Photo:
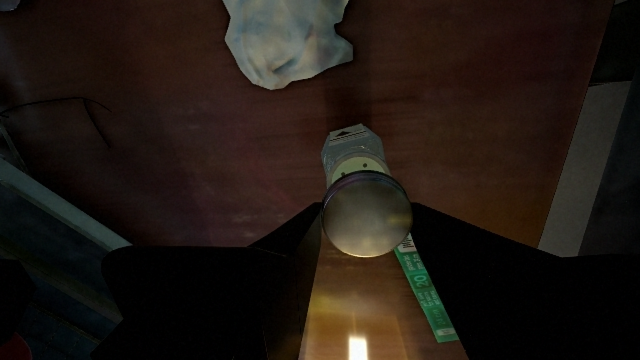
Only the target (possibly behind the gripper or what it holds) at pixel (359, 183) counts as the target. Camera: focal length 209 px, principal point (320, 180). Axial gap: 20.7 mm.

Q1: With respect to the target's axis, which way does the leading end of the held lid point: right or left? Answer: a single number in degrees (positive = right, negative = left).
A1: 0
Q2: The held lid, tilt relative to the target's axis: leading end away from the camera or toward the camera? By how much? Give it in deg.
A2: 0°
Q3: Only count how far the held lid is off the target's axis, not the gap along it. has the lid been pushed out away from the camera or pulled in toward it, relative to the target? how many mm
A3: pushed out away from the camera, 6.9 mm
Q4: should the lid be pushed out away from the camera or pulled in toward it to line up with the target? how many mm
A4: pulled in toward the camera, 6.9 mm
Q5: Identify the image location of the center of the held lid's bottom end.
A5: (363, 210)
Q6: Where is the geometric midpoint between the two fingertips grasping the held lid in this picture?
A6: (359, 212)
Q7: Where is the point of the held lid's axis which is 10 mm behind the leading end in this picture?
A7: (366, 220)
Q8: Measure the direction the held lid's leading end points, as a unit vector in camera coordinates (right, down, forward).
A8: [0.08, -0.35, 0.93]
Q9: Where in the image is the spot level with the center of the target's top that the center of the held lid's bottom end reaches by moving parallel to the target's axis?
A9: (360, 194)
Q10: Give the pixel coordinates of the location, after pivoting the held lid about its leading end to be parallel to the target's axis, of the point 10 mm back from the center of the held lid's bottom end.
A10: (366, 220)
